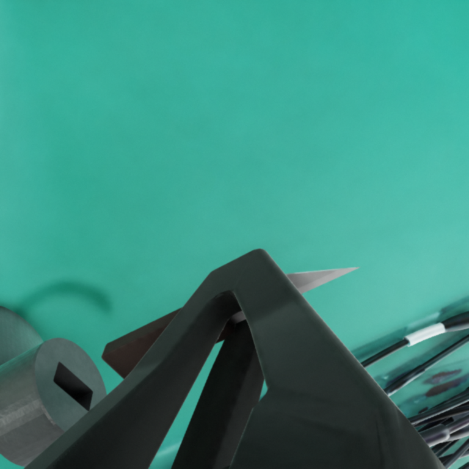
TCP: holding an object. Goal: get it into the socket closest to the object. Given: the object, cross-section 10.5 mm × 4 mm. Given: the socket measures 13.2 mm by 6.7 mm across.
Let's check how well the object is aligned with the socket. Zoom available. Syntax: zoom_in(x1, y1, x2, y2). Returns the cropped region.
zoom_in(0, 260, 180, 440)
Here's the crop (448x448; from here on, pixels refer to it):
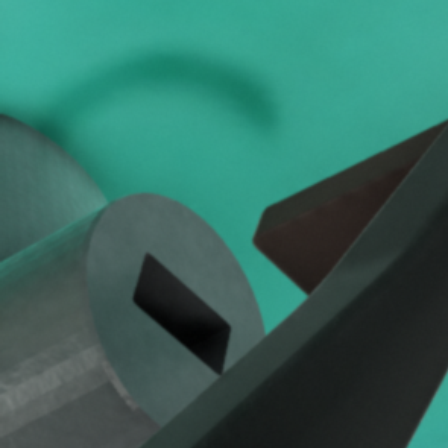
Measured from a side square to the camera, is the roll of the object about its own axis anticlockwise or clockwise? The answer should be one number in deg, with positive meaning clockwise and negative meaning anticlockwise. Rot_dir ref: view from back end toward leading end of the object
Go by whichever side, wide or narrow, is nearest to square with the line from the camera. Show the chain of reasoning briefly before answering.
Across its leading end, its midline runs from (248, 227) to (318, 292)
Square to the camera, that would run from (263, 211) to (305, 309)
So it's rolled about 35° anticlockwise
Answer: -35
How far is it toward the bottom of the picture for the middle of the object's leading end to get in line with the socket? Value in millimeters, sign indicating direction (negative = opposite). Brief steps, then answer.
Leading end at (284, 260), socket at (183, 314)
Gap along the axis ≈ 12.7 mm
Pushed straight in, it lands at (181, 314)
Its miss has a component of 1.0 px toward the top of the picture
Scale that way ≈ 10.06 px/mm
Offset = 1.0 / 10.06 = 0.1 mm
Answer: 0.1
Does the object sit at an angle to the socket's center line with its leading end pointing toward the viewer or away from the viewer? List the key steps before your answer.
If it were straight, the object would be seen about 60° from end-on
It's seen about 52° from end-on
Its back end leans 60 - 52 = 8° toward the viewer, so its leading end points away from the viewer
Answer: Away
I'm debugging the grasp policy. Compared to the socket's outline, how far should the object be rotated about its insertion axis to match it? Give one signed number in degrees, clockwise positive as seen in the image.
-2°
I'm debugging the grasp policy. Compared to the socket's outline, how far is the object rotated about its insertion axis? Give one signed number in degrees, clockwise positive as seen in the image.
2°
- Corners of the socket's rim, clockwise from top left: (146, 250), (231, 326), (221, 377), (131, 301)
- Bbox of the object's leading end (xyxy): [243, 212, 323, 307]
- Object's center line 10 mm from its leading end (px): (362, 223)
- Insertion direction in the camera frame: [-0.85, 0.48, 0.22]
